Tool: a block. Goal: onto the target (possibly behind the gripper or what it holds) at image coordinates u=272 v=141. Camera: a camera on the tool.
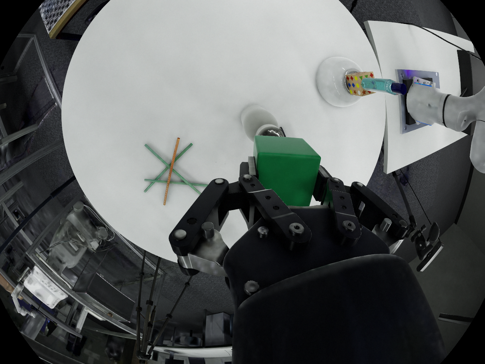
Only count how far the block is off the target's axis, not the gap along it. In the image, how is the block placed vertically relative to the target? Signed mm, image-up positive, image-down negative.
+5.6 mm
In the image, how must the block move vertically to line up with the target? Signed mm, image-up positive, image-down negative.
-5.6 mm
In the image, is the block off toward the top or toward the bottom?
Top
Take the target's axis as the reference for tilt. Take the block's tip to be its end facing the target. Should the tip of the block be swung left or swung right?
It should be swung left.
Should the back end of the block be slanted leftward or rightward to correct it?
It should be slanted rightward.
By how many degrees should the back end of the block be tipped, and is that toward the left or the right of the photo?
3.2°, toward the right.
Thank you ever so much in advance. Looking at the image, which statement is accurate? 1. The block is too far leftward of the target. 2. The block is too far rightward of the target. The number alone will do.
1
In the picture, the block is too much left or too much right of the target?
Too much left
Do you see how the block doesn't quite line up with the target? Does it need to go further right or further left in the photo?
It needs to go further right.
